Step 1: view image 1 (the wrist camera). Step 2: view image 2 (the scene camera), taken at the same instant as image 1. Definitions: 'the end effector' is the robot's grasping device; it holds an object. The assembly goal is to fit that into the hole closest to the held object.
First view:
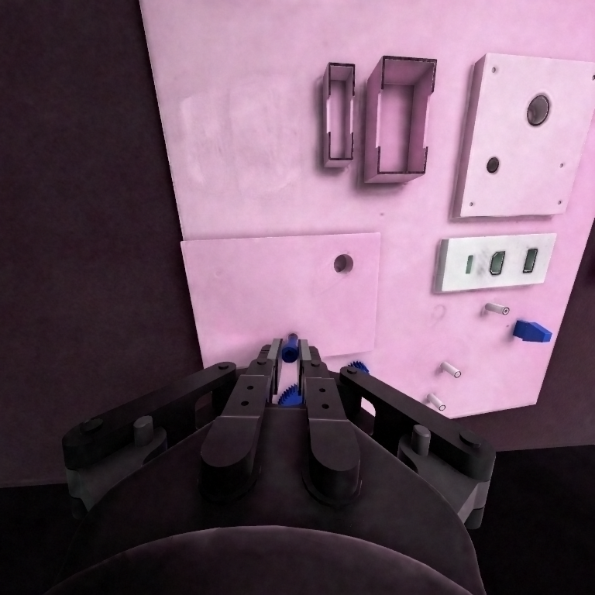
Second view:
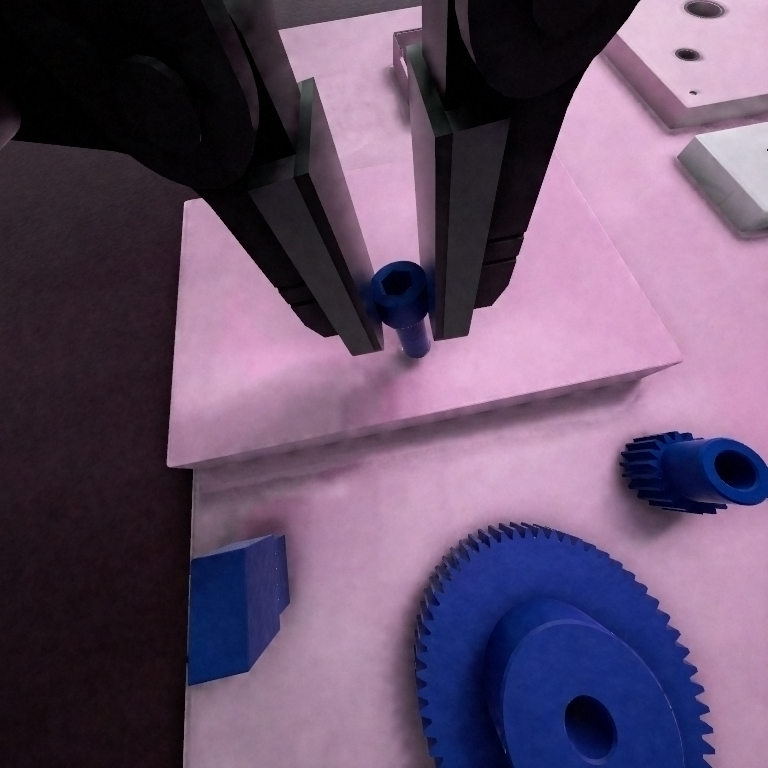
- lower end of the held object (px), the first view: (292, 341)
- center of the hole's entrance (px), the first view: (292, 338)
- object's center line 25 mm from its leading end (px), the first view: (289, 354)
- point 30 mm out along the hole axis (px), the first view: (298, 357)
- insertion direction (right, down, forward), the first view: [-0.14, -0.25, 0.96]
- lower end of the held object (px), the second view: (416, 347)
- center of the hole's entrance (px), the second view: (416, 345)
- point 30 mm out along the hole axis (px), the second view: (426, 276)
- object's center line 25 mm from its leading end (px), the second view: (398, 288)
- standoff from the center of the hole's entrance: 2 mm
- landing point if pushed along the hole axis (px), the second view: (415, 350)
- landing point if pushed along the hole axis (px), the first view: (292, 339)
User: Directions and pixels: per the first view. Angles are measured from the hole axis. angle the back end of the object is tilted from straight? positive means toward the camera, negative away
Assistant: +8°
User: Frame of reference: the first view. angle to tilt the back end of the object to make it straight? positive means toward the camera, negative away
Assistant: -8°
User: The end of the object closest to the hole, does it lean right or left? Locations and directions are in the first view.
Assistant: It leans right.
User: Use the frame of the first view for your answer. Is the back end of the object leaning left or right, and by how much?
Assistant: Left, 10°
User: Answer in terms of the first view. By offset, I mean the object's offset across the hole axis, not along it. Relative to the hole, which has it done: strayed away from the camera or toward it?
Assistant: away
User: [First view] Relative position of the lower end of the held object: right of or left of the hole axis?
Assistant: left
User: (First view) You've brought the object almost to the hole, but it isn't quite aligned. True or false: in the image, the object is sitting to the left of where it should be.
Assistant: True
